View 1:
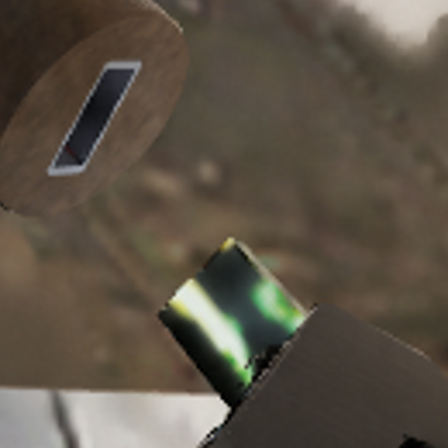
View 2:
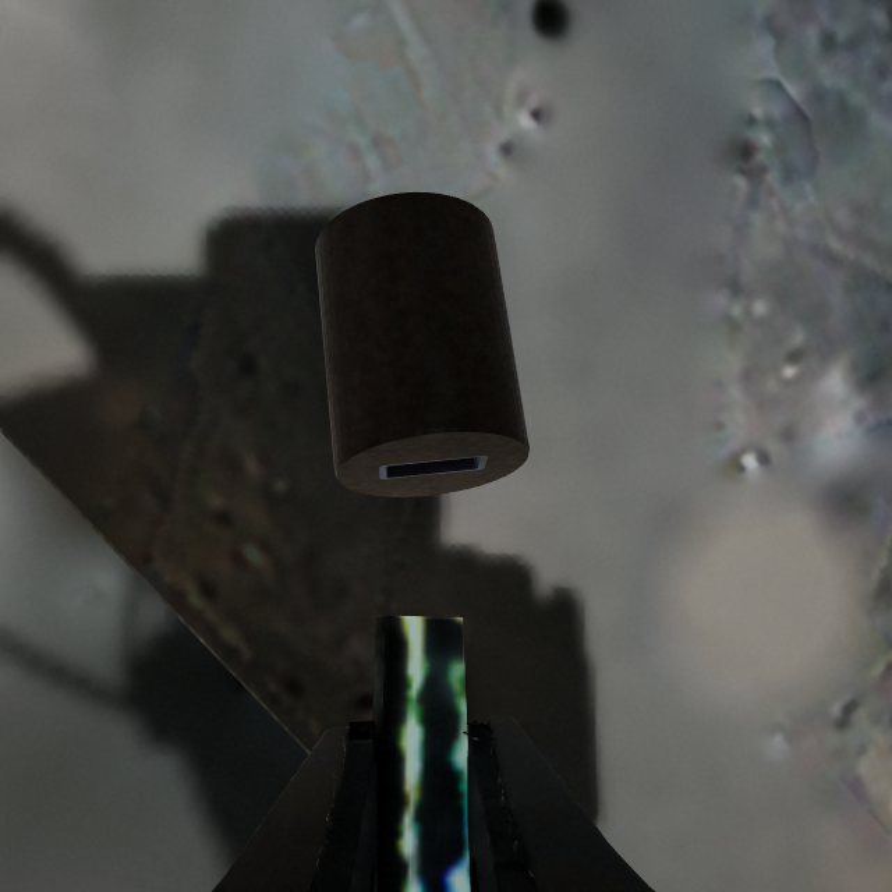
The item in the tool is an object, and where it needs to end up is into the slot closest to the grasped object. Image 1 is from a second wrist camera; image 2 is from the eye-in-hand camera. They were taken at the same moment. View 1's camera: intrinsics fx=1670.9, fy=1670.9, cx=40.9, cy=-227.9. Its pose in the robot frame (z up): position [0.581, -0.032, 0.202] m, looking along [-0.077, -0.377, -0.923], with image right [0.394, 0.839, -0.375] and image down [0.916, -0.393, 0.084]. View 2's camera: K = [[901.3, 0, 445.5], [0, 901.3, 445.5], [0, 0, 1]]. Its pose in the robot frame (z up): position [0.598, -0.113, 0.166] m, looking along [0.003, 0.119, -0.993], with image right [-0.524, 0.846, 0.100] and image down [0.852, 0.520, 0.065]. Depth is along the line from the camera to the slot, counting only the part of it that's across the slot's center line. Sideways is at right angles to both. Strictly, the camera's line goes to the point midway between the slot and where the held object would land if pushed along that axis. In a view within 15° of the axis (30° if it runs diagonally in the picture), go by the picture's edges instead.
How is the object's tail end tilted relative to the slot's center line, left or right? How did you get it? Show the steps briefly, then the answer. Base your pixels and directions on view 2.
Leading end at (419, 617)
20 mm back along its center line: (420, 805)
If it were straight, that would be at (441, 804)
The difference has a component of 21.0 px left
At about 9.33 px/mm, that's 21.0 / 9.33 = 2.3 mm
Its tail end leans asin(2.3 / 20) = 7° that way, so its leading end points right
So: Left
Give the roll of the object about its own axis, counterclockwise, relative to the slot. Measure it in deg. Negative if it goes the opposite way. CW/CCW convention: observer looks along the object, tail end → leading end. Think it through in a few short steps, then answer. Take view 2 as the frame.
Across its leading end, its midline runs from (380, 616) to (457, 618)
Matched to the slot, that would run from (378, 617) to (460, 617)
So it's rolled about 20° clockwise
So: -20
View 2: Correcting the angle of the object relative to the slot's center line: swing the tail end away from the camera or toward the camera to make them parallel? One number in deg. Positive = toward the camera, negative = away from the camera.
3
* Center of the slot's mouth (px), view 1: (94, 118)
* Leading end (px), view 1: (199, 278)
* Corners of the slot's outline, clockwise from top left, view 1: (105, 69), (136, 68), (83, 165), (51, 168)
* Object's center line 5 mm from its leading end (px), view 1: (236, 321)
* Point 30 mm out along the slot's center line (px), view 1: (317, 342)
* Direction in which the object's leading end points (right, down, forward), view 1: [-0.59, -0.58, 0.56]
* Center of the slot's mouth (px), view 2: (433, 467)
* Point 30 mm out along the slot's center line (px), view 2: (465, 723)
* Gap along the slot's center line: 17.8 mm
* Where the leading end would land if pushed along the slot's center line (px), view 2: (402, 470)
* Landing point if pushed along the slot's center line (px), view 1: (75, 150)
